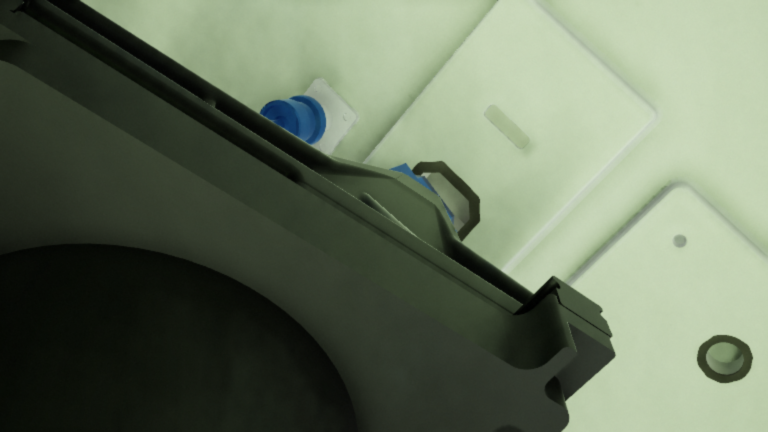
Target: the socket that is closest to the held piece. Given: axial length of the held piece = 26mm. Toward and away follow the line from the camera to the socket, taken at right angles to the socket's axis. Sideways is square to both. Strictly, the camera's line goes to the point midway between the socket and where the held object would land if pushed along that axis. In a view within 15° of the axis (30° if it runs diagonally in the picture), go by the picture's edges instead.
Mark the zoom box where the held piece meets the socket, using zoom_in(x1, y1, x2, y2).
zoom_in(390, 140, 520, 270)
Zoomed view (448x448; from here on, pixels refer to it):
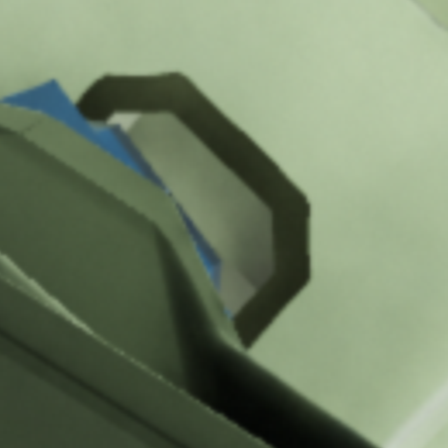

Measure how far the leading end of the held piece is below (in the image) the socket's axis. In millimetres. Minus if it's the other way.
-0.4

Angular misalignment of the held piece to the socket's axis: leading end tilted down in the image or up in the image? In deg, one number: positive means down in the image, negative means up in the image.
0

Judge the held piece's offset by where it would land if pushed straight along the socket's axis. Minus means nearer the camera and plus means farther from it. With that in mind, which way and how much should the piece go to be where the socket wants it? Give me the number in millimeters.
+1.9 mm

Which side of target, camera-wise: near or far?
Near.
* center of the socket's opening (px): (182, 204)
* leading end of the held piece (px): (131, 224)
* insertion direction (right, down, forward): [0.39, -0.18, 0.90]
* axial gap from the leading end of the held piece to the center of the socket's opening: 15.9 mm
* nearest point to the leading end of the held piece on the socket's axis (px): (113, 239)
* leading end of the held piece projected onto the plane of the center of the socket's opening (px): (198, 190)
